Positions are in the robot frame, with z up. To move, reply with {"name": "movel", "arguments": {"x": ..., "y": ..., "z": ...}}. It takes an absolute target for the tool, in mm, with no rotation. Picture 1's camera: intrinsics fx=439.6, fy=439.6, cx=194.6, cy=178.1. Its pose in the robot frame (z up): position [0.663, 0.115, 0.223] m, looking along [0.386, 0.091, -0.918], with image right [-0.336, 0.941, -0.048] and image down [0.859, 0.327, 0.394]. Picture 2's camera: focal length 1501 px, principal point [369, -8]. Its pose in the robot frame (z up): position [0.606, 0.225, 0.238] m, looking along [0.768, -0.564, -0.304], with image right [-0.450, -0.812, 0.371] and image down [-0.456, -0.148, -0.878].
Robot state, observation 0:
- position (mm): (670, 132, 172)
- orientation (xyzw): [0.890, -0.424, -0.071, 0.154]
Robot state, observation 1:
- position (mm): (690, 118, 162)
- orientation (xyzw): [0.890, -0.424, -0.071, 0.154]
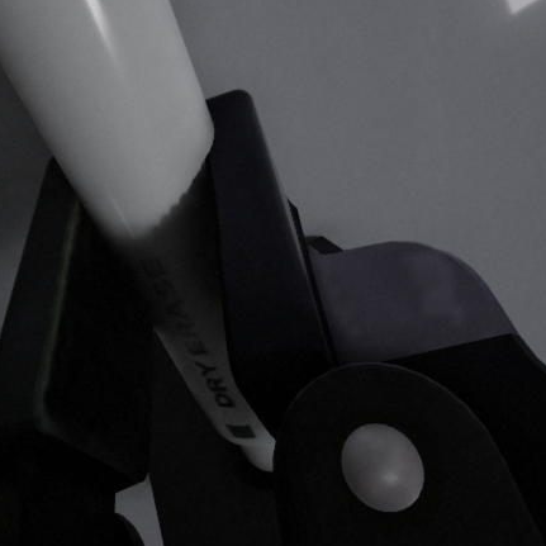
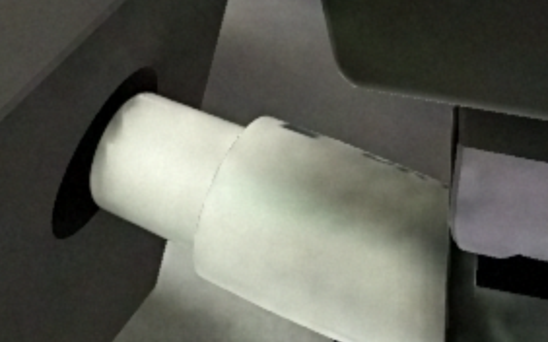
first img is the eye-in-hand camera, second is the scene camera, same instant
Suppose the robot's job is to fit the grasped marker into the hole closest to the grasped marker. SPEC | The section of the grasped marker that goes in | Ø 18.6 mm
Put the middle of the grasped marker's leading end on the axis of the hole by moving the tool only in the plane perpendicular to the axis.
{"name": "movel", "arguments": {"x": 690, "y": 118, "z": 161}}
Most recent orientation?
[0.890, -0.424, -0.071, 0.154]
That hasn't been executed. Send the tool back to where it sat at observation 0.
{"name": "movel", "arguments": {"x": 670, "y": 132, "z": 172}}
